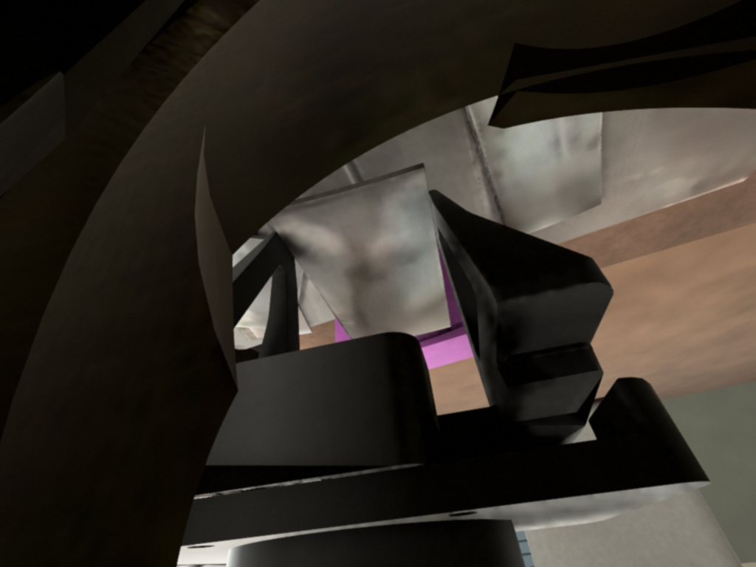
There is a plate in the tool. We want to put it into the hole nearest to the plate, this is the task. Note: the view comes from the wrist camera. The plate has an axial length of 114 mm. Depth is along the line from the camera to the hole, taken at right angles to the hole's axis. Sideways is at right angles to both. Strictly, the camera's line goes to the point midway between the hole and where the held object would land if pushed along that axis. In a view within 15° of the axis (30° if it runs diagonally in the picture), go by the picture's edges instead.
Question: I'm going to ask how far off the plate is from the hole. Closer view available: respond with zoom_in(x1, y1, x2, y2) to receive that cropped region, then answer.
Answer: zoom_in(190, 120, 550, 480)
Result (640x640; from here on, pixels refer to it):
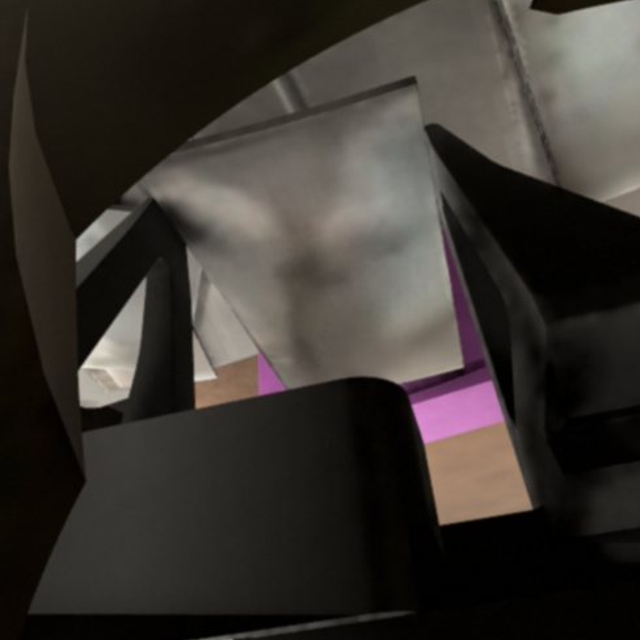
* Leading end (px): [377, 383]
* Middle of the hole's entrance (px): [405, 389]
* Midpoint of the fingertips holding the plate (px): [295, 183]
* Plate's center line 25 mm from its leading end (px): [362, 346]
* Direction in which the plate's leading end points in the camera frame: [0.25, 0.58, 0.78]
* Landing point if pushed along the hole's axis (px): [396, 402]

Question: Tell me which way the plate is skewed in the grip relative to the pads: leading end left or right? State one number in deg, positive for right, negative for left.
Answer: 0

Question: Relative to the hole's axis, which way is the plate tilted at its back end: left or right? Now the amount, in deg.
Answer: 11° right

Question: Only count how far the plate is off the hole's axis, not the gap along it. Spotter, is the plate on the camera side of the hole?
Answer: Yes
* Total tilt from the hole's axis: 13°
